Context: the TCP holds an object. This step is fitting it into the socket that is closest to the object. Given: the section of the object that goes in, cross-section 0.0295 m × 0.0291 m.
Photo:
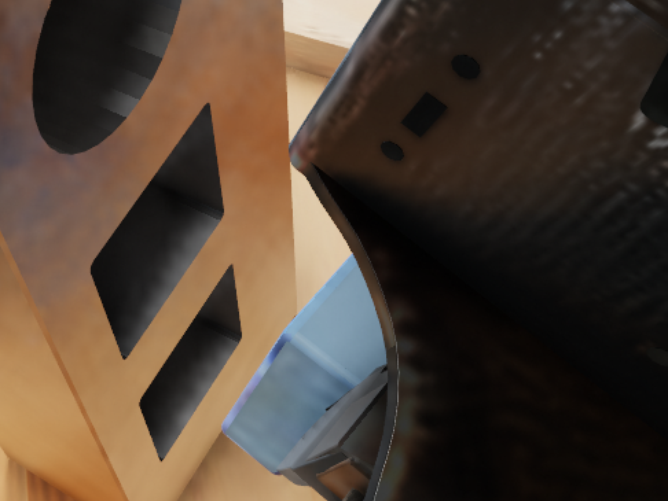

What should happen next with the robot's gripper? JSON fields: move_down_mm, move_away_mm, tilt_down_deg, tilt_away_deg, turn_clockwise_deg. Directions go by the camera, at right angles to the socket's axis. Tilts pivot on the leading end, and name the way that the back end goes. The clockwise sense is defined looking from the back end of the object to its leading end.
{"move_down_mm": -2.1, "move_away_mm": -0.3, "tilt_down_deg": -12, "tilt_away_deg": -9, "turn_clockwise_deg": -17}

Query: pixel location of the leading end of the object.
(302, 320)

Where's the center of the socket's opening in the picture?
(164, 237)

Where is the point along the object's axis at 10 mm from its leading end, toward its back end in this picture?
(361, 365)

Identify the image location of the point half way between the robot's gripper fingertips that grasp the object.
(441, 418)

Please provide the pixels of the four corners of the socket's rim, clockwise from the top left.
(209, 99), (225, 213), (123, 363), (88, 267)

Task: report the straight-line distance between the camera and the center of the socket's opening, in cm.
17.2 cm

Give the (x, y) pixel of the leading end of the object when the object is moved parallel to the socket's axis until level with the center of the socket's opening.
(158, 250)
